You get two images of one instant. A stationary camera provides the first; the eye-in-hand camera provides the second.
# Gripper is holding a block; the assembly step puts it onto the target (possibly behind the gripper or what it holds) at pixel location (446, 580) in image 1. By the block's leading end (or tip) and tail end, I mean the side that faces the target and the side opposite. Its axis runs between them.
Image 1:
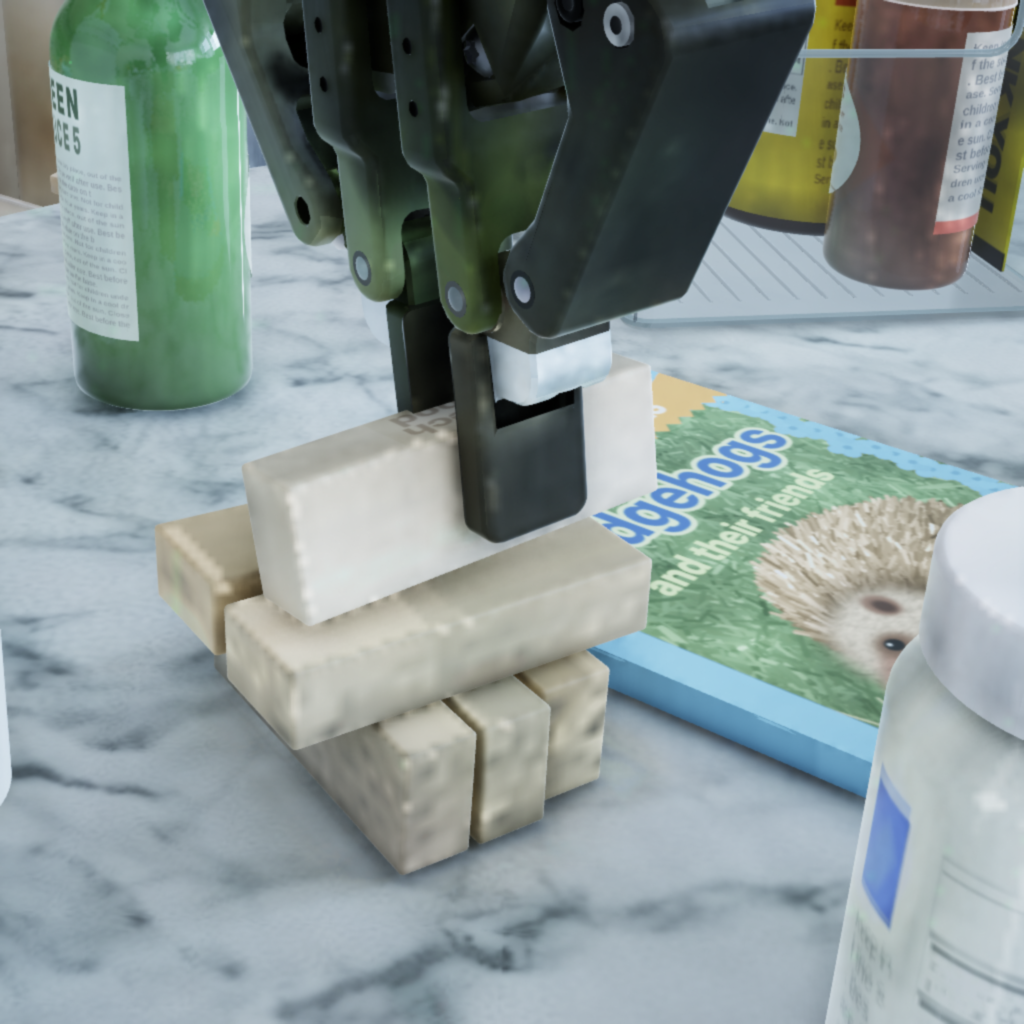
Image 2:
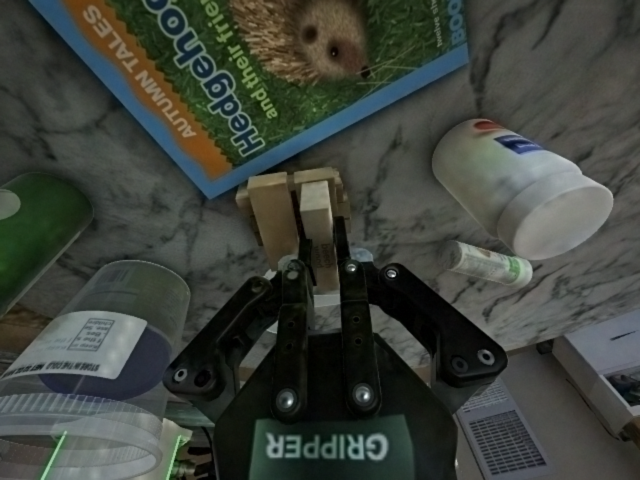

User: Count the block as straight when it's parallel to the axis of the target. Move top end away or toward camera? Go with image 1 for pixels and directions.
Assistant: toward
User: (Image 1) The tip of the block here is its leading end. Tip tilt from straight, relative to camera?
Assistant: 3° toward the camera.
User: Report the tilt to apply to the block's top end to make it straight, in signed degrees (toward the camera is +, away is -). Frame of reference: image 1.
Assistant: +3°
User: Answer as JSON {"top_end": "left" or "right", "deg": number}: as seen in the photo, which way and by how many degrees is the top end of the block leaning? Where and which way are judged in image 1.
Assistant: {"top_end": "left", "deg": 7}
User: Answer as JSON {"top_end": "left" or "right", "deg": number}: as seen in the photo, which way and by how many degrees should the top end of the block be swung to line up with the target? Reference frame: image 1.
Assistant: {"top_end": "right", "deg": 7}
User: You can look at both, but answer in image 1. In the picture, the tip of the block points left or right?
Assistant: right
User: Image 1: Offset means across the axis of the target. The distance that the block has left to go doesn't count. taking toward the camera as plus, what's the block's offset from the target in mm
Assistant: -2.2 mm
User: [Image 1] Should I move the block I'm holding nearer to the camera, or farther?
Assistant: I should move it nearer.
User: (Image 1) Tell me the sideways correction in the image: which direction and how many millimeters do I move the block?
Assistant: Left, 3.9 mm
